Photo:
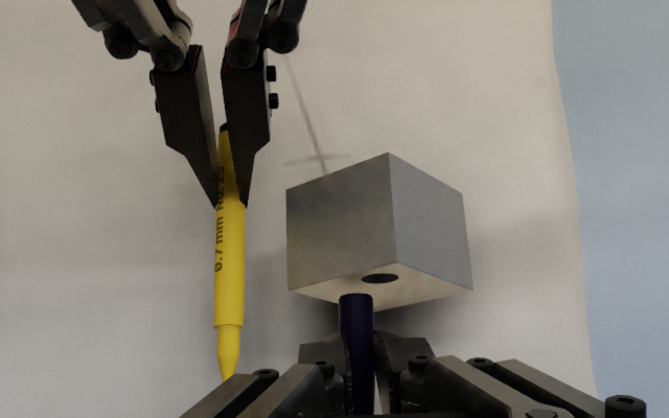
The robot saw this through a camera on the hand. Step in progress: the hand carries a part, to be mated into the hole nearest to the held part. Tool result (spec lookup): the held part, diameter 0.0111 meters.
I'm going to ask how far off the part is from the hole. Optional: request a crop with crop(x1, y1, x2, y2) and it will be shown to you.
crop(250, 228, 440, 418)
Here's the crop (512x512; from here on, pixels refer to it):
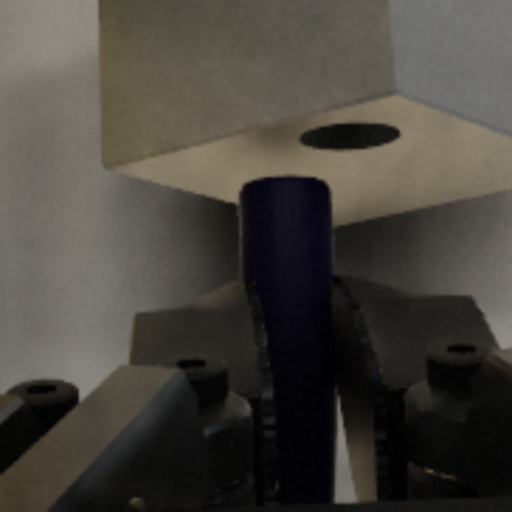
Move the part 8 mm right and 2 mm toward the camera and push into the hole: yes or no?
Yes. It's already straight, so go ahead.
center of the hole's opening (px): (350, 136)
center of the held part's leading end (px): (284, 185)
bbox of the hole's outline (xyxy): [299, 122, 400, 150]
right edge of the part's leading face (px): (330, 183)
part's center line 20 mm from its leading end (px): (291, 354)
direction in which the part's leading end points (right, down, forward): [-0.03, -0.94, 0.35]
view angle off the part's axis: 77 degrees
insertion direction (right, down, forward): [-0.04, -0.93, 0.37]
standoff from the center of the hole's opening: 5 mm
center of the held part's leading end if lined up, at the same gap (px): (352, 176)
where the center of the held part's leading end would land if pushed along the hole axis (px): (282, 146)
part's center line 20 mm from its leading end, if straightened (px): (293, 354)
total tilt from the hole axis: 1 degree
